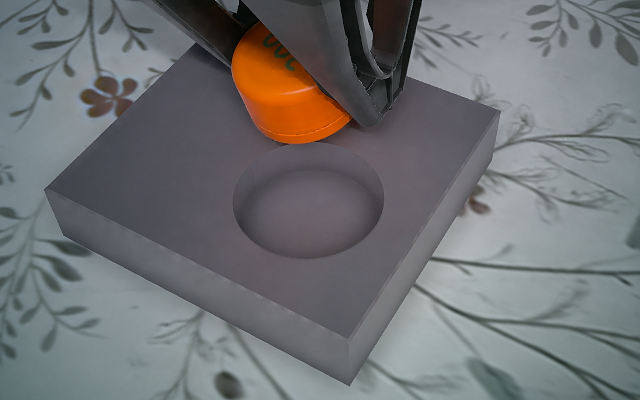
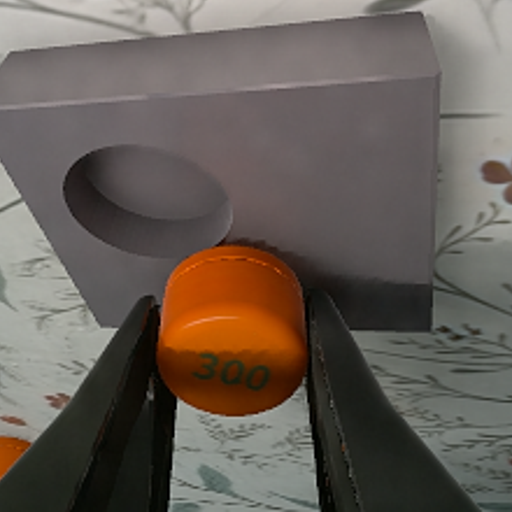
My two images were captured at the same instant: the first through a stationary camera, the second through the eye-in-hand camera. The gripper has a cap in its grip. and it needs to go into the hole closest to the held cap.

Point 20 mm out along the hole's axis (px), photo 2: [122, 294]
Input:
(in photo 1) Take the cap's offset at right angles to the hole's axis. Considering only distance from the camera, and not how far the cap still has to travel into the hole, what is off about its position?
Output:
It is too far from the camera
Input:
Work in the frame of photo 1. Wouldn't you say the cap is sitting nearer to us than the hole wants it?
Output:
No
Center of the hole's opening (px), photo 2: [147, 206]
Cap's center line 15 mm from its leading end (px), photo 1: [290, 56]
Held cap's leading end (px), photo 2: [233, 298]
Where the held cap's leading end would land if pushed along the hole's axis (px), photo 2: [236, 272]
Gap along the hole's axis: 6 mm
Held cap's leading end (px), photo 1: [307, 95]
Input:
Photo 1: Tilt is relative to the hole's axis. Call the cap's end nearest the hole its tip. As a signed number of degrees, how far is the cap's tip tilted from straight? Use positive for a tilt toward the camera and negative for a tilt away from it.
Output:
-6°
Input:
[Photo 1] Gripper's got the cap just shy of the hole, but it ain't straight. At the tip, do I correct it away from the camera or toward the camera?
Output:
Toward
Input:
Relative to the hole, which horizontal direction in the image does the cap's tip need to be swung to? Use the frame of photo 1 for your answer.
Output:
Left
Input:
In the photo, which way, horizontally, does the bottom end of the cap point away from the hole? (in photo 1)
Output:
Right
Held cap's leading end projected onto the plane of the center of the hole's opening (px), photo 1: [308, 113]
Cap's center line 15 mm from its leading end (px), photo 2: [232, 358]
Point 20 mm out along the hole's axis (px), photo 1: [304, 139]
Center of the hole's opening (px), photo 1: [308, 197]
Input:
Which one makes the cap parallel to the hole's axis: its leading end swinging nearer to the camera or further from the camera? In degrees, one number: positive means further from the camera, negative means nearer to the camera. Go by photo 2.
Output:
-14
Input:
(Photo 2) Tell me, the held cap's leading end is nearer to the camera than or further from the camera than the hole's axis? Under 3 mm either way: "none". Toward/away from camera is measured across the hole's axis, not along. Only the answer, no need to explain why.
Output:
Further
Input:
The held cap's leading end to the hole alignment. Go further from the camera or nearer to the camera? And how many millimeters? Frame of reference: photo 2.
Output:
Nearer, 18 mm
